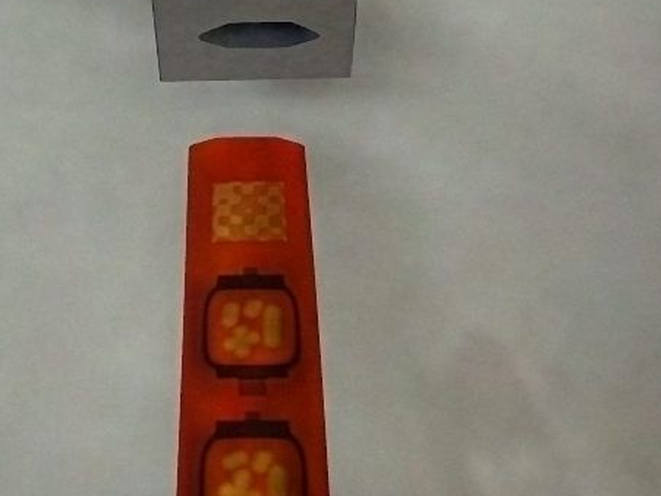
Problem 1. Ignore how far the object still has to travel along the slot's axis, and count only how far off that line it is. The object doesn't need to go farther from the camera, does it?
No, it doesn't.

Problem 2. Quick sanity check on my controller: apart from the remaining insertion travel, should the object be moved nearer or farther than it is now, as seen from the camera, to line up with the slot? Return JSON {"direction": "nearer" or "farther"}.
{"direction": "nearer"}

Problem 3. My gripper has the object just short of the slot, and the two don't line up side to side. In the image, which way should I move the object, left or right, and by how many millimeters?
Right, 2.9 mm

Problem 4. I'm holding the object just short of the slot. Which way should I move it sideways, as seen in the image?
Right.

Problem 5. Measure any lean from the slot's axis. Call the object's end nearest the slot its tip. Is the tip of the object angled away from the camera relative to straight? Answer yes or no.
yes
